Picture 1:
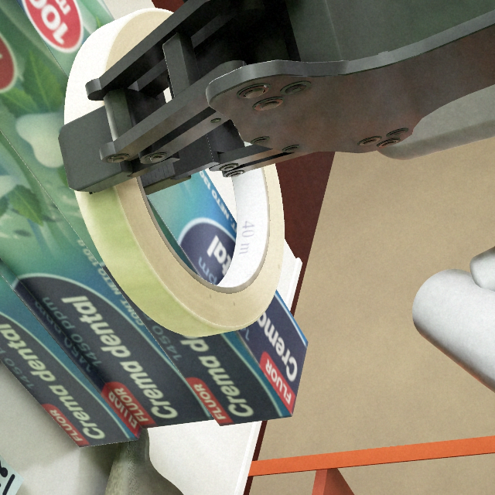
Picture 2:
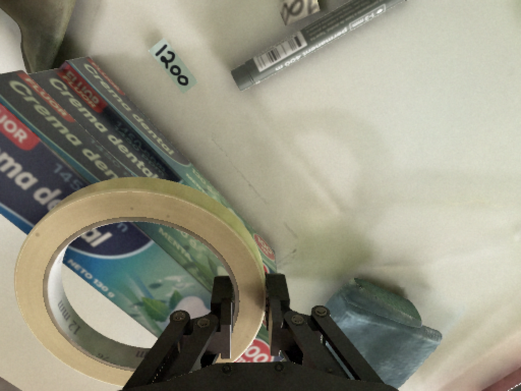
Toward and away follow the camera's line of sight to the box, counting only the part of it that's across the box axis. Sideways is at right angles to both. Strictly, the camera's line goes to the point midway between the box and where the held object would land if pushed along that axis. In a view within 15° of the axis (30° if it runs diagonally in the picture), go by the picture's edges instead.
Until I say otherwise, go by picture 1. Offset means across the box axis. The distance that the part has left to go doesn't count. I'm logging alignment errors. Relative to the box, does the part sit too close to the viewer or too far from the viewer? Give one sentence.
It sits too close to the viewer.

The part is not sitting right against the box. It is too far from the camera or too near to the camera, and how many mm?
Too near to the camera, by 8.4 mm.

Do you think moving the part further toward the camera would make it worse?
Yes

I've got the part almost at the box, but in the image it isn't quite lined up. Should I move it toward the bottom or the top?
bottom

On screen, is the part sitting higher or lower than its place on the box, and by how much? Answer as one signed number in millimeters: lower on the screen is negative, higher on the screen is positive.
+9.5 mm
